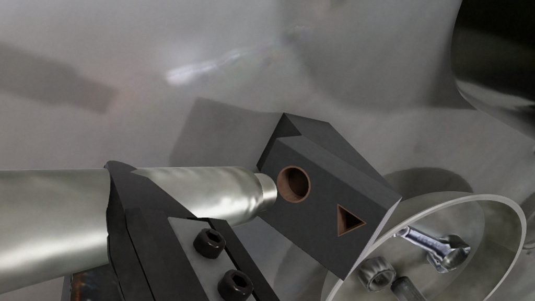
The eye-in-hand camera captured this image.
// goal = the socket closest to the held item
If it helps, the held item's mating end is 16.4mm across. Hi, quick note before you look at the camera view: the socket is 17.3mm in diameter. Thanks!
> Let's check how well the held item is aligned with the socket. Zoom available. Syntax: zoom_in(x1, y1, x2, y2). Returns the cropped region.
zoom_in(110, 70, 340, 300)
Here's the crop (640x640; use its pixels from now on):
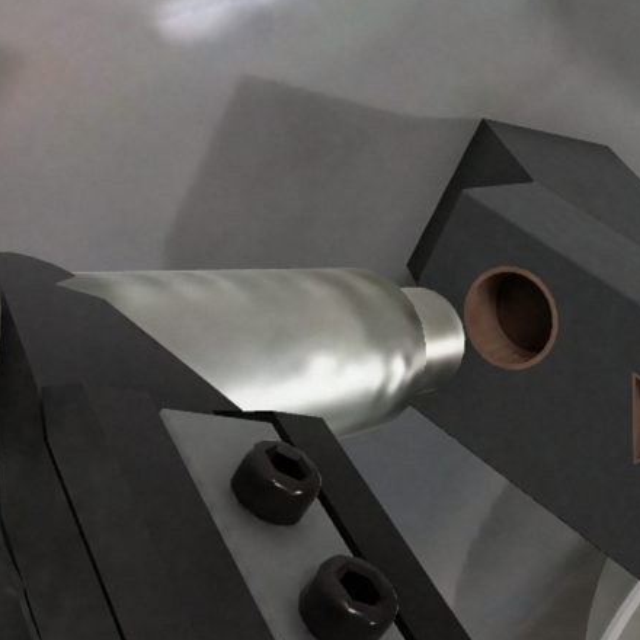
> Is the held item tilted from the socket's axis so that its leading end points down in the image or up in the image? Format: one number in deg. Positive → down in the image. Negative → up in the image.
5
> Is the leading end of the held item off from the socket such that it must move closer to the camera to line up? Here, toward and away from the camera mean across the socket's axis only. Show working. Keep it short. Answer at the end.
Leading end at (416, 340), socket at (509, 317)
Gap along the axis ≈ 35.4 mm
Pushed straight in, it lands at (514, 307)
Its miss has a component of 8.2 px closer to the camera
Scale that way ≈ 4.78 px/mm
Offset = 8.2 / 4.78 = 1.7 mm
So: No
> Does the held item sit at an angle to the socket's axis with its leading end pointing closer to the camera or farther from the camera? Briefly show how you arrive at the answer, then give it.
If it were straight, the held item would be seen about 33° from end-on
It's seen about 28° from end-on
Its back end leans 33 - 28 = 5° closer to the camera, so its leading end points farther from the camera
So: Farther
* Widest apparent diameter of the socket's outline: 94 px
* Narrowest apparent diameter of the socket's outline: 83 px
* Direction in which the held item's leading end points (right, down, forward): [0.45, 0.03, 0.89]
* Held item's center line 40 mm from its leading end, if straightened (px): (251, 394)
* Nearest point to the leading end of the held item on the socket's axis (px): (411, 352)
